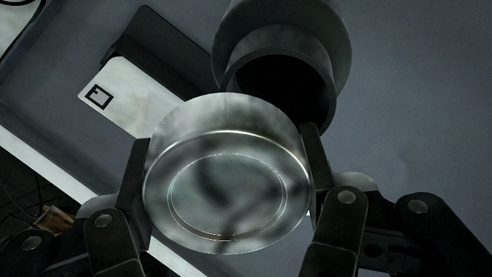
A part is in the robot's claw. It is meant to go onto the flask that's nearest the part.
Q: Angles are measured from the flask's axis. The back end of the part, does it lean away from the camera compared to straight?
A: Yes
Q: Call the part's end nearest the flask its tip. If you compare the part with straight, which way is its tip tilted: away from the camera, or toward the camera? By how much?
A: Toward the camera, 2 degrees
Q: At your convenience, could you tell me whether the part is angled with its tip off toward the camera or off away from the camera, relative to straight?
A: Toward
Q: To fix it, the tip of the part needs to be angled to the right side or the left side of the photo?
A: It needs to be angled to the right side.
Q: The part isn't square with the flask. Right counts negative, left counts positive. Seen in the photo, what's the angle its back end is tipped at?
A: -9°
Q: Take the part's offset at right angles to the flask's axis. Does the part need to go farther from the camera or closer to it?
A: Closer to the camera, by 11 mm.
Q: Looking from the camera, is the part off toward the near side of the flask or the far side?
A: Far side
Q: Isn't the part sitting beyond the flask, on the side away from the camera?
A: Yes
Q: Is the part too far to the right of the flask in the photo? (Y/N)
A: N
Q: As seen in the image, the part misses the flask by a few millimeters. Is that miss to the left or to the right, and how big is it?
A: To the left, 16 mm
